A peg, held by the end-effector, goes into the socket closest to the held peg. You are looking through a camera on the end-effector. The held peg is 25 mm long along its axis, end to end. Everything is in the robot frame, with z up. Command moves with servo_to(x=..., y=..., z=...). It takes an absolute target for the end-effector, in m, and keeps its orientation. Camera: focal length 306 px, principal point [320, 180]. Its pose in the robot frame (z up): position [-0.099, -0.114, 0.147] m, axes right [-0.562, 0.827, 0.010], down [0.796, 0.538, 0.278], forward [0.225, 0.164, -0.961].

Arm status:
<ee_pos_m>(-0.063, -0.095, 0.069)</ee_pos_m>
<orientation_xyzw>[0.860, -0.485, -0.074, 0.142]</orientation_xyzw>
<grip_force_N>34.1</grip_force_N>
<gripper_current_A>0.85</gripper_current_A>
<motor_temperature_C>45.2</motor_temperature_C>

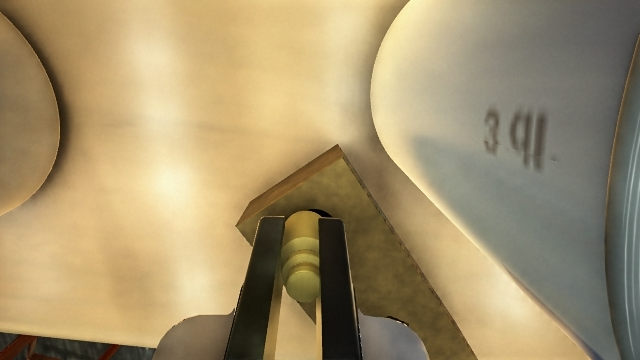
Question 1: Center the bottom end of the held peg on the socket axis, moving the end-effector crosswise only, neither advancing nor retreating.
servo_to(x=-0.062, y=-0.092, z=0.069)
